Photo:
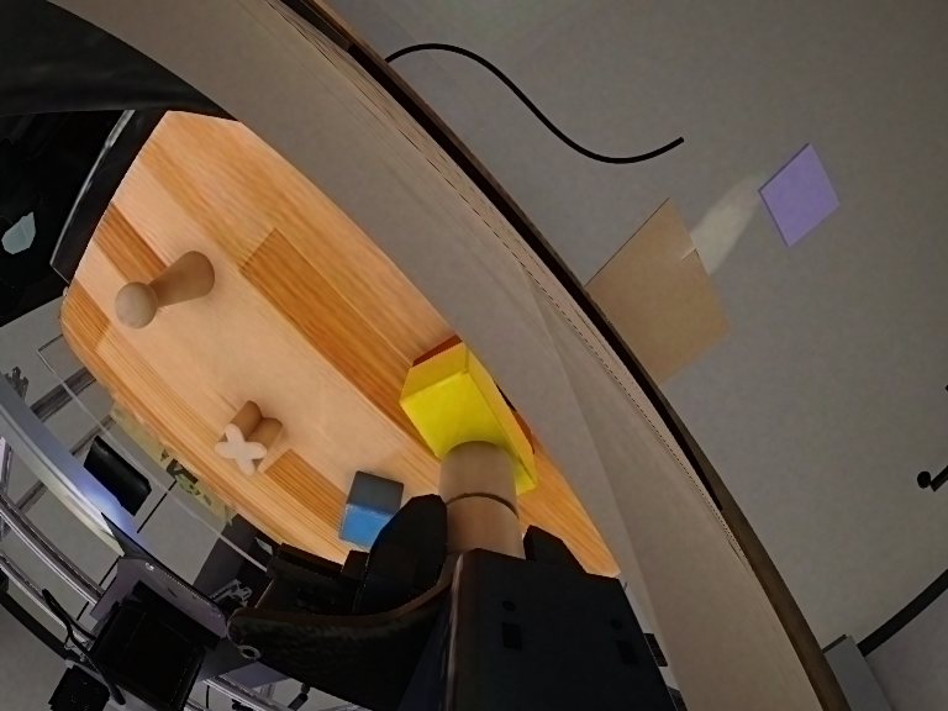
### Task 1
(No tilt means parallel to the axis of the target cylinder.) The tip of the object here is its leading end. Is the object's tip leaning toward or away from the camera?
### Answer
It's leaning away from the camera.
